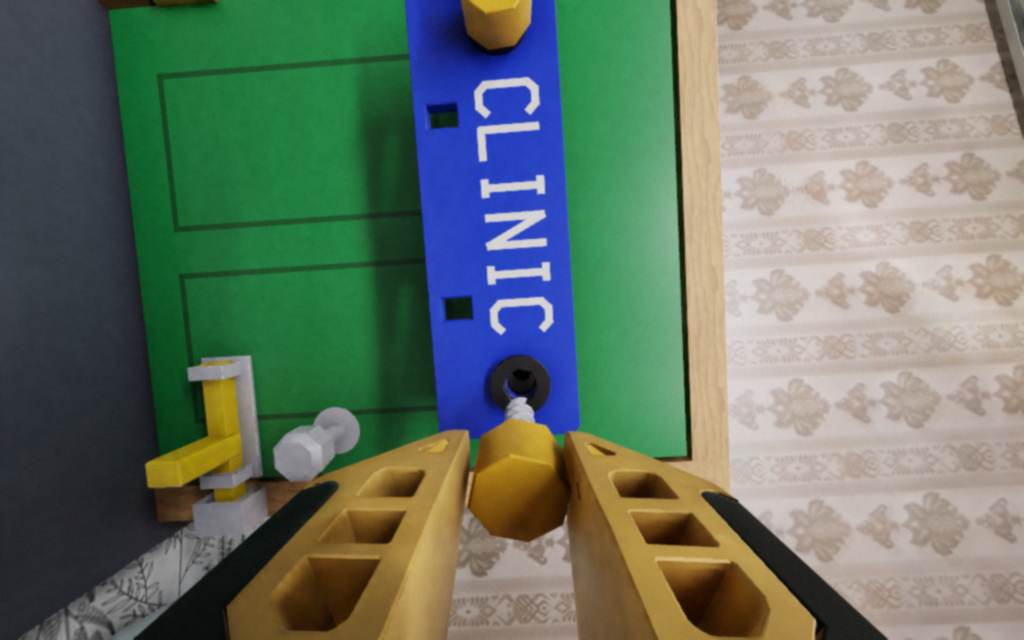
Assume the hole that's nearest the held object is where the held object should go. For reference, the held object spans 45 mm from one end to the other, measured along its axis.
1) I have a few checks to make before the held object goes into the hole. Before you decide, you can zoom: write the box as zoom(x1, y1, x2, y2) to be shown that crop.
zoom(430, 320, 590, 480)
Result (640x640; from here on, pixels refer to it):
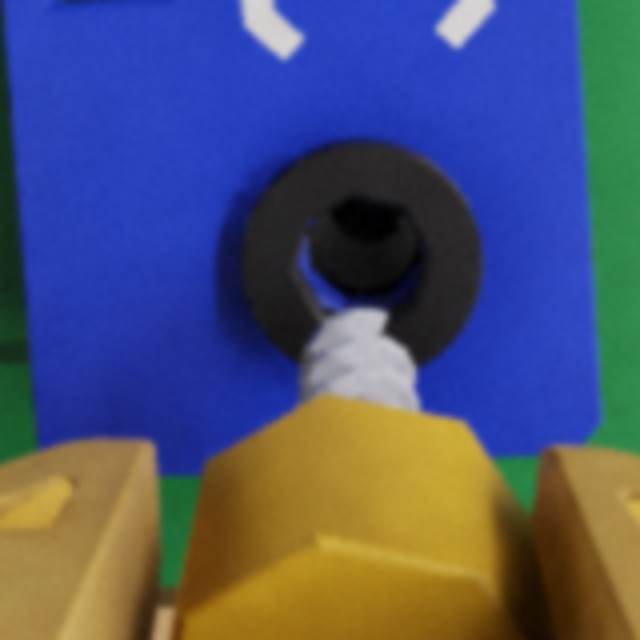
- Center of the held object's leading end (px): (357, 352)
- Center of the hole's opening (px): (361, 263)
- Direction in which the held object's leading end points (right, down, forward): [0.02, -0.25, 0.97]
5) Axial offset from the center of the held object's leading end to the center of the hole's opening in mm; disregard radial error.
Hard to tell from nearly end-on: probably 6 to 20 mm. A side view would help.
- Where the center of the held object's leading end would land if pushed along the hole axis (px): (357, 323)
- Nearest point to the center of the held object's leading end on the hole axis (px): (361, 288)
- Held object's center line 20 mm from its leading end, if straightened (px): (357, 431)
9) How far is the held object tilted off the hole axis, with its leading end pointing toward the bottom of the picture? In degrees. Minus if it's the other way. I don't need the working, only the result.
-12
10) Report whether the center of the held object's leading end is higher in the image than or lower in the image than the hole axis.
Lower
